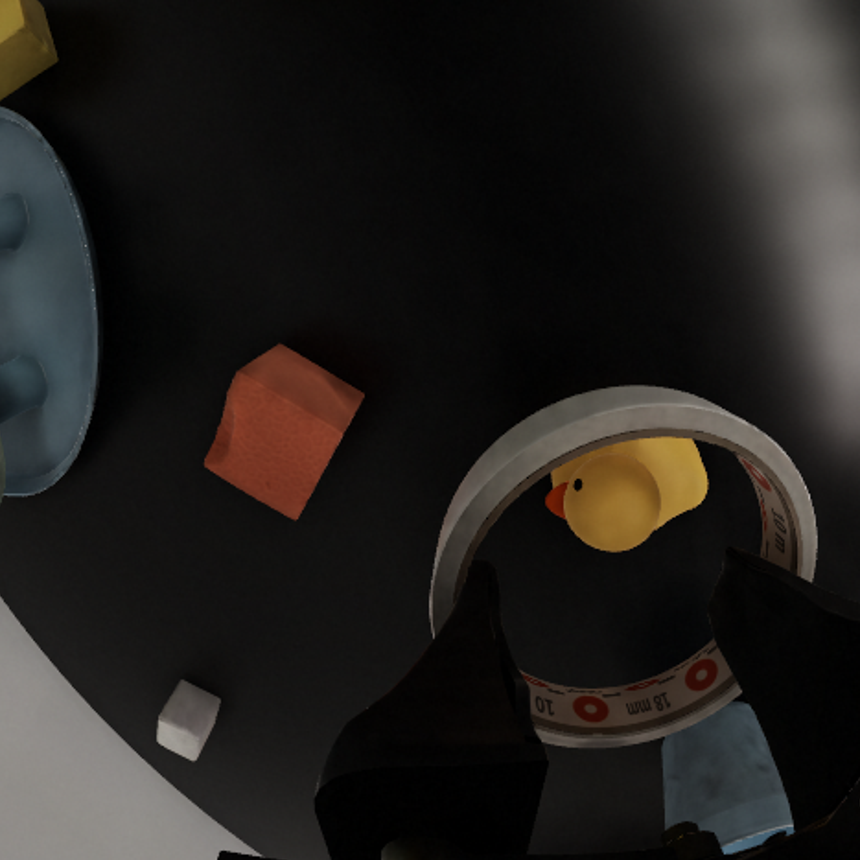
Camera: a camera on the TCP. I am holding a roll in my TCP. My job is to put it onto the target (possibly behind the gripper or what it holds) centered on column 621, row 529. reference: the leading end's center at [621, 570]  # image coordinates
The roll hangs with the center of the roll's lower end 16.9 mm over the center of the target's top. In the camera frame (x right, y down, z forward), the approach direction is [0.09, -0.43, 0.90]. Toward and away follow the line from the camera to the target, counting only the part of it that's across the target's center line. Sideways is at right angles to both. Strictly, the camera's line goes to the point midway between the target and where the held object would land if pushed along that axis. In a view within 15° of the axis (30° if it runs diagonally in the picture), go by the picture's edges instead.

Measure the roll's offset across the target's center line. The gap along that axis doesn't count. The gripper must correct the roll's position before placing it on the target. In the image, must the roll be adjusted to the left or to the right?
To the right

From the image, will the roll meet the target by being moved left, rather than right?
No

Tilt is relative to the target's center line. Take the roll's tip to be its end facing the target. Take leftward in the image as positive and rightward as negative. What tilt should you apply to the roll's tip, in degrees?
-5°

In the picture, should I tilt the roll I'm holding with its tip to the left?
No

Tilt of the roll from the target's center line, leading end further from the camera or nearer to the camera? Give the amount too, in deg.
Further, 6°

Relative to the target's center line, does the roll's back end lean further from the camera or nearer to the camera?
Nearer
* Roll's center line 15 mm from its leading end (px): [637, 604]
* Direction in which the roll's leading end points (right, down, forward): [0.06, -0.32, 0.95]
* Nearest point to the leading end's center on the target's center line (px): [635, 568]
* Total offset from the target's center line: 3.4 mm
